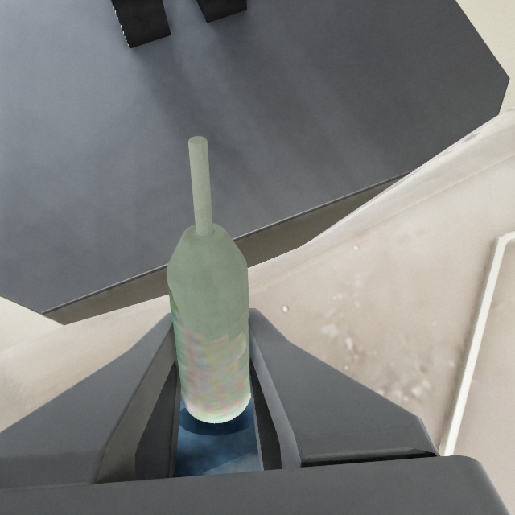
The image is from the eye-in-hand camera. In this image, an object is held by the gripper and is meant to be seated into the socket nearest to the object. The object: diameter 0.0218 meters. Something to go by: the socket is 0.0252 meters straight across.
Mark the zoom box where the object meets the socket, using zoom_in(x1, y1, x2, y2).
zoom_in(80, 195, 400, 515)
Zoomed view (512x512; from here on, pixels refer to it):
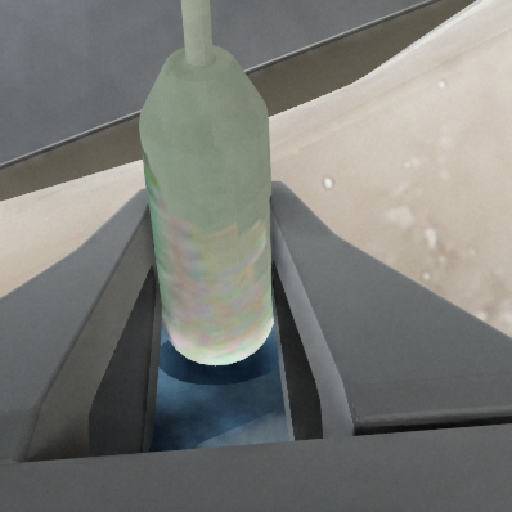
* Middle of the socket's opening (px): x=222, y=351
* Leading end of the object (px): x=219, y=322
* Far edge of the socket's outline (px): x=221, y=322
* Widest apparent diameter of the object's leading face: 109 px
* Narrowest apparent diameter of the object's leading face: 87 px
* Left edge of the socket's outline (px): x=156, y=356
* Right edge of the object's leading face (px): x=273, y=317
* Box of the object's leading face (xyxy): [165, 280, 273, 368]
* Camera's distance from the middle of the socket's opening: 15.8 cm
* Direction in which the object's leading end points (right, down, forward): [0.00, 0.81, 0.58]
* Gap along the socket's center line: 6 mm
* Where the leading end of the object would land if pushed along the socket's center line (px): x=221, y=351

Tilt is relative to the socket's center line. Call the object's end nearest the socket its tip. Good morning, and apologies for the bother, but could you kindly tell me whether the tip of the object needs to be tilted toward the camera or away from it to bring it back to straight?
Toward

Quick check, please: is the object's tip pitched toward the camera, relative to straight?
No

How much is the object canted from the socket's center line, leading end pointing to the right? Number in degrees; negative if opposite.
1
